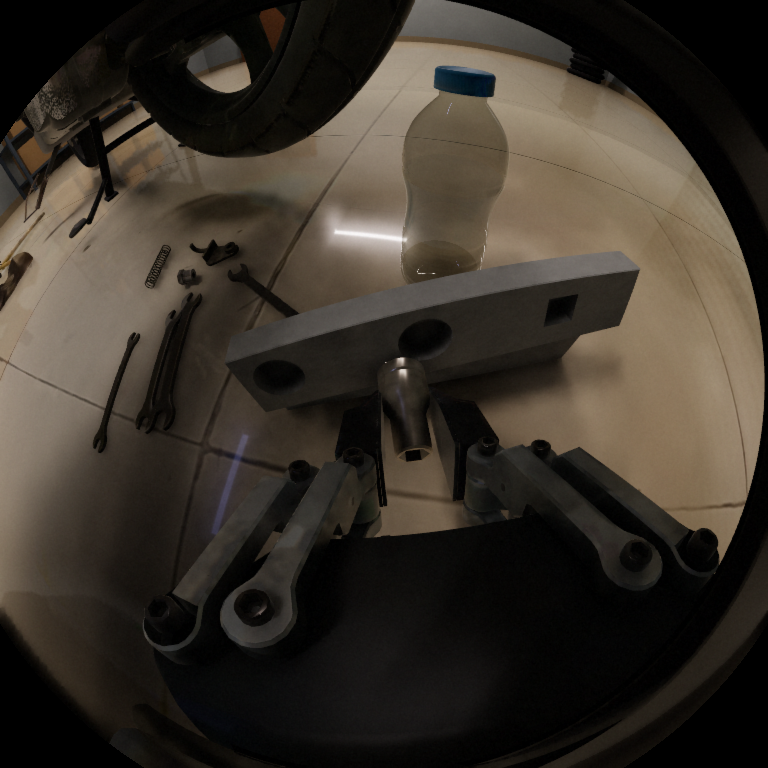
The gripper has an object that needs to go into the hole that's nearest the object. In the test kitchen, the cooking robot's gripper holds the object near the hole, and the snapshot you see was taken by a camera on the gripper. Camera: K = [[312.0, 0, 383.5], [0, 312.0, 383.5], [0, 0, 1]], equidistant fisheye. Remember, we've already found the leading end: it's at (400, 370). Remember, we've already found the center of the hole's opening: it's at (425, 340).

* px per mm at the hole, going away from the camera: 1.7
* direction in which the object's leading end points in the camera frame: [-0.10, -0.79, 0.60]
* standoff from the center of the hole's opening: 1 mm
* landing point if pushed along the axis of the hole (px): (399, 368)
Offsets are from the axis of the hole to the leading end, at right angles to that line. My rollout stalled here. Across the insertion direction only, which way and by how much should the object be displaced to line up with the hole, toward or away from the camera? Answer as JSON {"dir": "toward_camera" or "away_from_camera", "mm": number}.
{"dir": "toward_camera", "mm": 12}
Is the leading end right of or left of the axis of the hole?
left
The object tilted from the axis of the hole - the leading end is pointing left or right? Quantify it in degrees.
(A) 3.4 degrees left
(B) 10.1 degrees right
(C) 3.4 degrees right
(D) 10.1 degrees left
C
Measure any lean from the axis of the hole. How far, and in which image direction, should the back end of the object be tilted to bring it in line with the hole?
3.4° to the right
